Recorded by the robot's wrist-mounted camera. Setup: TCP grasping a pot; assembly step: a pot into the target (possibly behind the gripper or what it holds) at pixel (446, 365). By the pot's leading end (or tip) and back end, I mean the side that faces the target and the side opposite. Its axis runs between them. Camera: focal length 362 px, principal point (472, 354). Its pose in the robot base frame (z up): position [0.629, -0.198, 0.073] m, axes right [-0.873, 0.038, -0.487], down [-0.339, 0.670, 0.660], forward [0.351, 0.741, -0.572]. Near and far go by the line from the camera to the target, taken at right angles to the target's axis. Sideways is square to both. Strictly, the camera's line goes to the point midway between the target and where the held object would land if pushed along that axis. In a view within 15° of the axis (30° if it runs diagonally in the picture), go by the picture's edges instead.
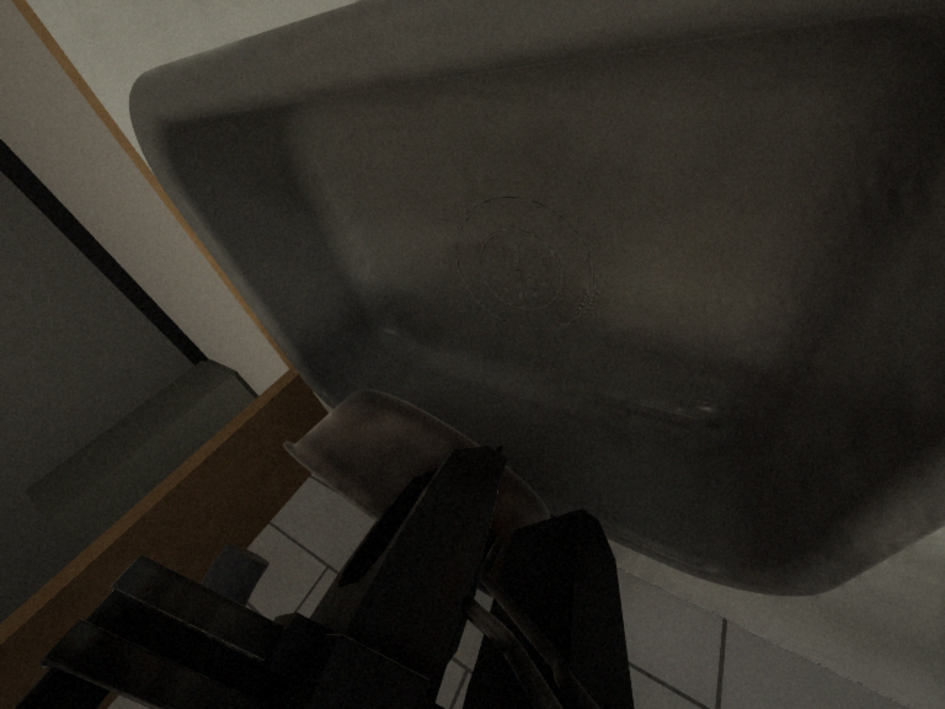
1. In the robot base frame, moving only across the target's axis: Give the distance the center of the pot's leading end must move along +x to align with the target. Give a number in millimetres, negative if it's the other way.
+8.1
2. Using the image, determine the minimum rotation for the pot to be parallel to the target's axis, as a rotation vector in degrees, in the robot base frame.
[11, -4, 0]
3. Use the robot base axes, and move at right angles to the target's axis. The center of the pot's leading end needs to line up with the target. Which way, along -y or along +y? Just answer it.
-y
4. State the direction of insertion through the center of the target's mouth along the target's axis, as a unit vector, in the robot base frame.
[0.00, 0.00, -1.00]
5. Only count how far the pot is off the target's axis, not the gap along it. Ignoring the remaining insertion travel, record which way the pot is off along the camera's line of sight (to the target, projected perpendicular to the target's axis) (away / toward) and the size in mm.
Away, 26.0 mm
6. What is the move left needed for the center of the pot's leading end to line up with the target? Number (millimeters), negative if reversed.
+19.7
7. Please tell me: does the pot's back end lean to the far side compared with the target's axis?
Yes
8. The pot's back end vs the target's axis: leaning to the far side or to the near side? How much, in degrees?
12 deg to the far side
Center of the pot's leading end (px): (452, 451)
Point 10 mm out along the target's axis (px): (430, 385)
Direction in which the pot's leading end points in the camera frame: [0.52, -0.76, 0.39]
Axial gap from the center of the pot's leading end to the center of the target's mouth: 14.4 mm
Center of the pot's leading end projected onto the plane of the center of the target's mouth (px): (470, 422)
